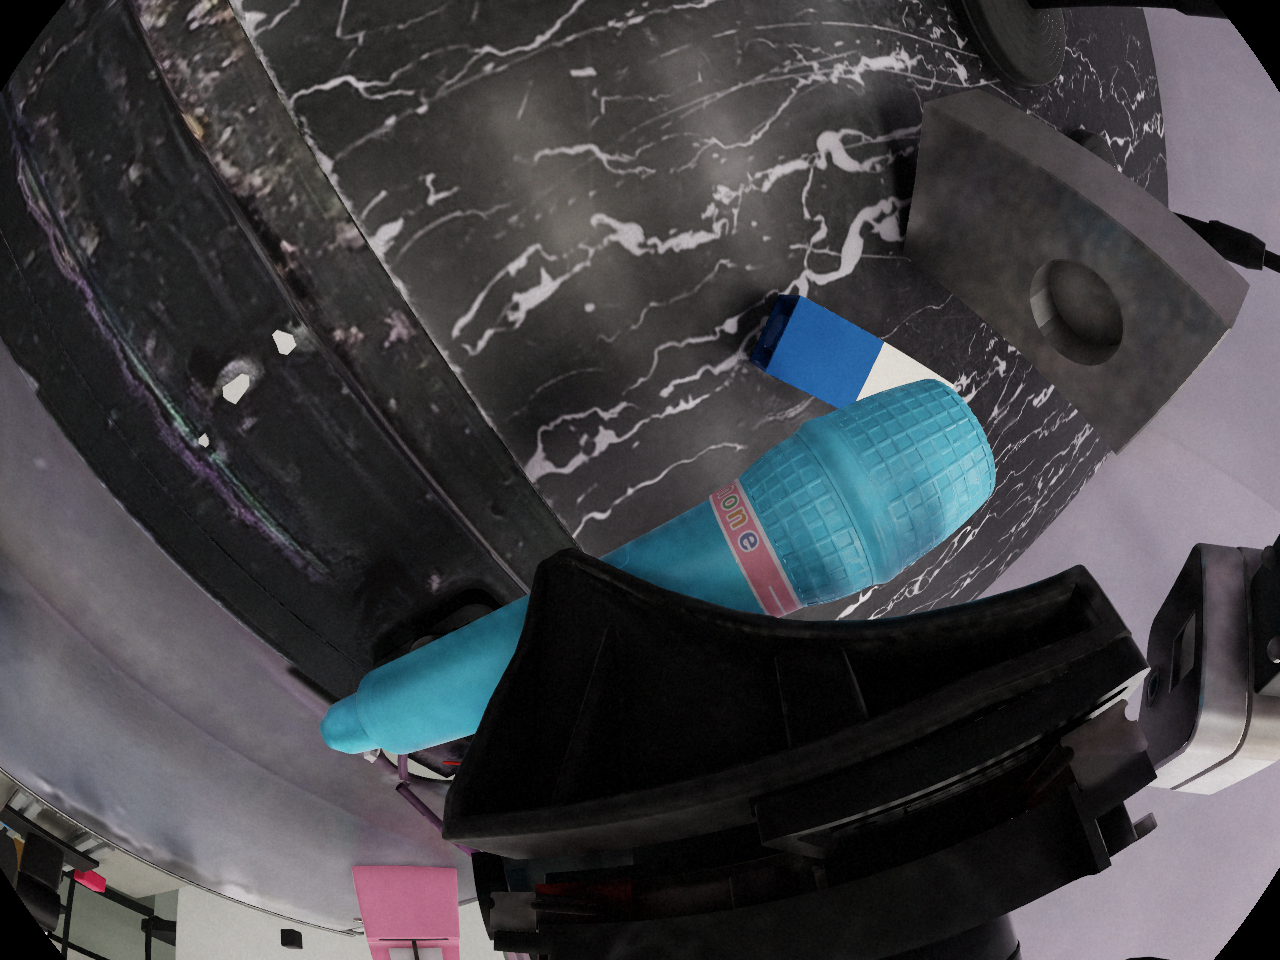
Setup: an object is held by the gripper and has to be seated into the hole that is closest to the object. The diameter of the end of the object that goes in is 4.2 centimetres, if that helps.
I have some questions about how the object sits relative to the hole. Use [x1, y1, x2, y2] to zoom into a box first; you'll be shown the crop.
[580, 110, 1280, 810]
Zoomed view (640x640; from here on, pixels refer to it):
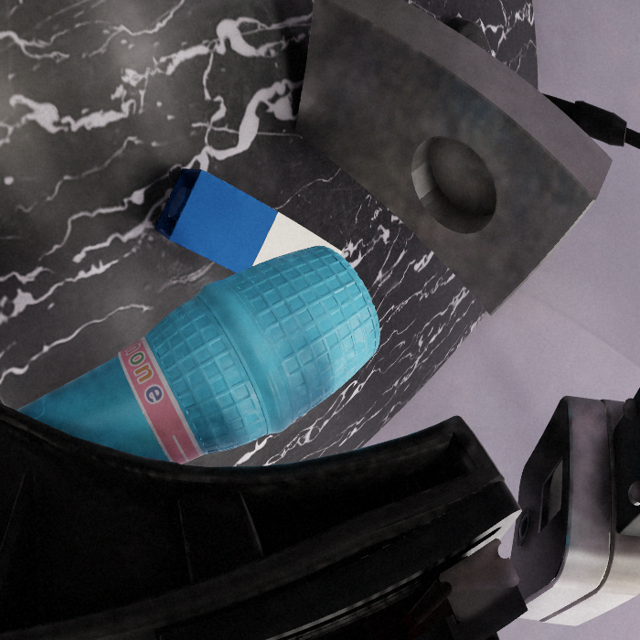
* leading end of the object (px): [348, 297]
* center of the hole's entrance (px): [452, 186]
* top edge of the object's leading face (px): [318, 247]
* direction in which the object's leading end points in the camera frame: [0.87, -0.47, -0.18]
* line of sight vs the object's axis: 67 degrees
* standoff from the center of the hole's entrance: 93.1 mm
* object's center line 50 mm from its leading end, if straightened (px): [220, 396]
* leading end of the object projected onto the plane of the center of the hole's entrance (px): [479, 178]

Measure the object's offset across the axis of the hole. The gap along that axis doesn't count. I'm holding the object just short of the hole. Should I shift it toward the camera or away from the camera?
I should shift it away from the camera.

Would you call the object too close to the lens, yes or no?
Yes

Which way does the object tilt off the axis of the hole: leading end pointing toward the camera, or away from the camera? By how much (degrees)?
toward, 11 degrees

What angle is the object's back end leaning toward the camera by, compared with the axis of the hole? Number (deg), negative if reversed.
-11

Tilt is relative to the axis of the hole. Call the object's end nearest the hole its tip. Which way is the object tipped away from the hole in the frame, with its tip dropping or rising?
dropping

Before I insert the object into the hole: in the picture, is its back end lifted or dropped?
Lifted
